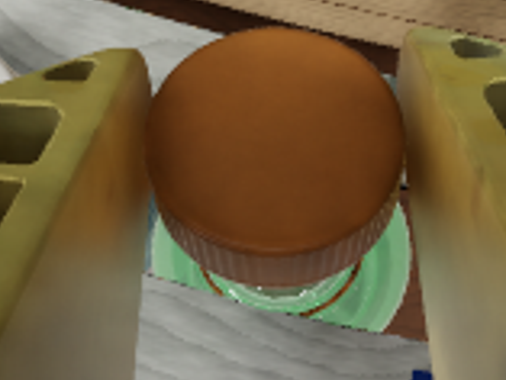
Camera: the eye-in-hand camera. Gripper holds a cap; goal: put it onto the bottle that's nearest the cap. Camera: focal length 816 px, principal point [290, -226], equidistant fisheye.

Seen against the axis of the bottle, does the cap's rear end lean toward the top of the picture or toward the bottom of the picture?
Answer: up
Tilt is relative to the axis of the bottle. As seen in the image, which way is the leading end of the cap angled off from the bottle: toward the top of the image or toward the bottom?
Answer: bottom
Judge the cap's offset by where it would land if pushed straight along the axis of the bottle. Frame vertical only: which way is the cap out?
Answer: Toward the top
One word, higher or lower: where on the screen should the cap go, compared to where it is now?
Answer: lower
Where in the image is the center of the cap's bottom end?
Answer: [276, 175]
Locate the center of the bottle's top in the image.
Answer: [279, 234]
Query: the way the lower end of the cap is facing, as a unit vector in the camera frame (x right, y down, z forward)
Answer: [0.00, 0.79, 0.62]
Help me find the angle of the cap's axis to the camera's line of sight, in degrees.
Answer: 24
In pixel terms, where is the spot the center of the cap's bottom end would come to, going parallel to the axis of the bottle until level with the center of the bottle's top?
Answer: [276, 206]
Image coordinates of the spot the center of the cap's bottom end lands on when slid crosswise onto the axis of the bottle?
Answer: [280, 211]
